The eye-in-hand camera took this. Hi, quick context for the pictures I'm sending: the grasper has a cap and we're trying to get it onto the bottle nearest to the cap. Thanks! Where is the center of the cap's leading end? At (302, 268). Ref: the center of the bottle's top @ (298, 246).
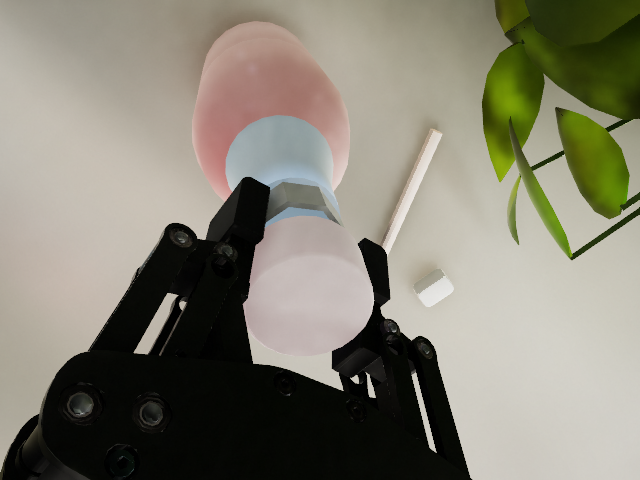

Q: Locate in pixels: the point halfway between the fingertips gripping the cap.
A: (300, 241)
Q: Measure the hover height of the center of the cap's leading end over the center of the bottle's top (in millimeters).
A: 2 mm
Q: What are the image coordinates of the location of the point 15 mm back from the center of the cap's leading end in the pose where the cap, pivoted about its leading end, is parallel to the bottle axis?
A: (310, 302)
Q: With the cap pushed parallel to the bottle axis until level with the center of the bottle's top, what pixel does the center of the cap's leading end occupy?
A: (301, 264)
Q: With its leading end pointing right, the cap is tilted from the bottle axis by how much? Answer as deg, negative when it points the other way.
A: 2.3
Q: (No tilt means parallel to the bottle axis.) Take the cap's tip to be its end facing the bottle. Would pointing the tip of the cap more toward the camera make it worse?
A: Yes
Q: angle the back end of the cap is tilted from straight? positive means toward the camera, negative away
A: -4.0°
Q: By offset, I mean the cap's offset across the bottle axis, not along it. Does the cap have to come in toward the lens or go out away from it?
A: in
